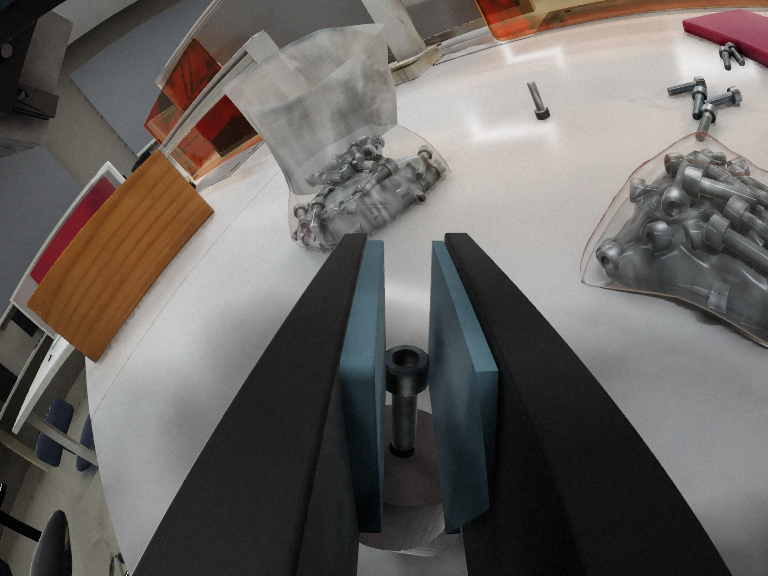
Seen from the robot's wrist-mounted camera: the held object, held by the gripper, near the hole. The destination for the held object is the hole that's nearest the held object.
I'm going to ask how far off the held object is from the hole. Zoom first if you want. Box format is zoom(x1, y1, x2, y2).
zoom(310, 340, 490, 520)
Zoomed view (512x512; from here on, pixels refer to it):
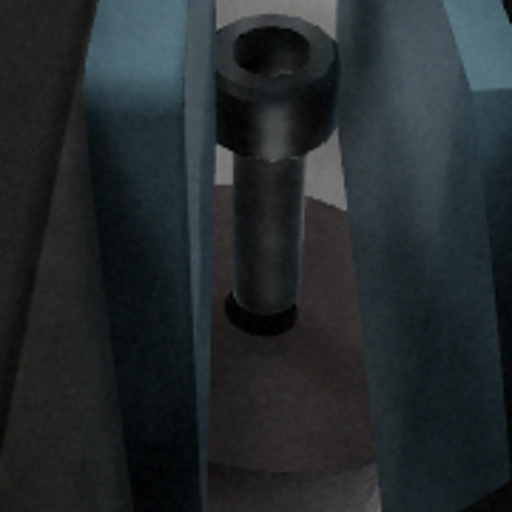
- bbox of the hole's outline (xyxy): [224, 284, 297, 337]
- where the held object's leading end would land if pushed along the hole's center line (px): (261, 311)
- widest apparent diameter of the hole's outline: 75 px
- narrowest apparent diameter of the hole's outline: 51 px

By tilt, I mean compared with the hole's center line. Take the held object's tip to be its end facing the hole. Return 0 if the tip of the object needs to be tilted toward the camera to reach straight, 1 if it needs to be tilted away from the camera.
0

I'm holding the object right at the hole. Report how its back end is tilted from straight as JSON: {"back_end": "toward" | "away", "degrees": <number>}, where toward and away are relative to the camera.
{"back_end": "toward", "degrees": 8}
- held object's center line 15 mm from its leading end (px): (269, 166)
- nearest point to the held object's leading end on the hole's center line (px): (265, 291)
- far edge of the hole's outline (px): (267, 285)
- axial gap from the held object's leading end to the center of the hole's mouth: 2 mm

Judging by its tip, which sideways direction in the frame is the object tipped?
Right
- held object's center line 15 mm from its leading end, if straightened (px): (300, 153)
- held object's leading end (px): (266, 293)
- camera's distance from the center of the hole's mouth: 9.2 cm
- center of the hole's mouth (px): (261, 310)
